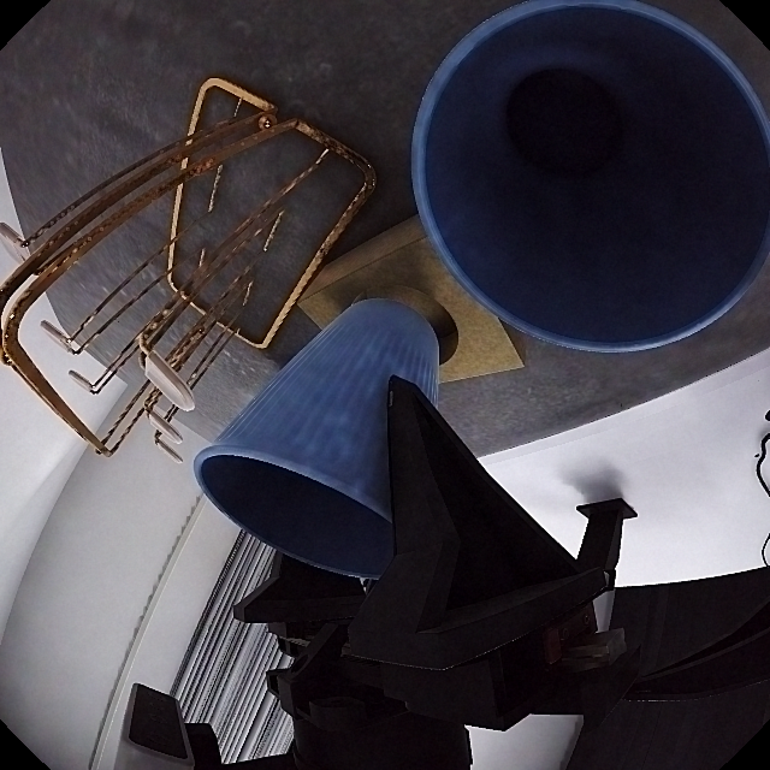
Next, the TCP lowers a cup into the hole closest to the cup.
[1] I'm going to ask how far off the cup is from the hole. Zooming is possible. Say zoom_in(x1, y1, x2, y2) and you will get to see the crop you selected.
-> zoom_in(270, 260, 660, 650)
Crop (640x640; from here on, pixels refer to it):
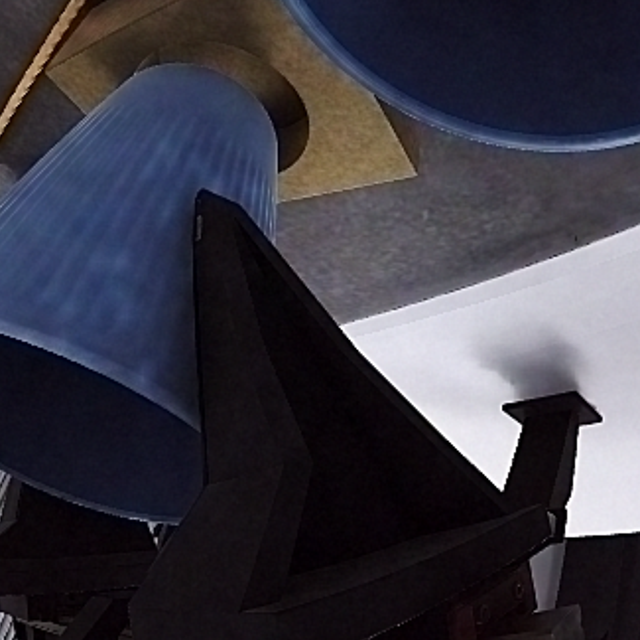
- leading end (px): (191,139)
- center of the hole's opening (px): (217,116)
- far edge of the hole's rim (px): (193,167)
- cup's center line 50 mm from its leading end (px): (140,249)
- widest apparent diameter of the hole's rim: 186 px
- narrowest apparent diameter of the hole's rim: 127 px
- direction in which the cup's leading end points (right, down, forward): [0.27, -0.65, 0.71]
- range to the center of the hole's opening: 20.0 cm
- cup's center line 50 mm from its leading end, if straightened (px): (131,268)
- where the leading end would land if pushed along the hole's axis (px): (208,102)
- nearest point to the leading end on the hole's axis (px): (201,153)
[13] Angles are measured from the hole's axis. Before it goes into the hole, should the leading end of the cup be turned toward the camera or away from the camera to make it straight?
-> toward
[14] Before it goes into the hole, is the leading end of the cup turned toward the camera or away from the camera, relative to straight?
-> away
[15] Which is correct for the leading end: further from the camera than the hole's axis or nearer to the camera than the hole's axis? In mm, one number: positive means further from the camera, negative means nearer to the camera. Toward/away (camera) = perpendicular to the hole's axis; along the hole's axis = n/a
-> -4.3
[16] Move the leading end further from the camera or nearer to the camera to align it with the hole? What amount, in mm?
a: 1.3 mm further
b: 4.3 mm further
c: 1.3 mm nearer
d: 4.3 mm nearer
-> b
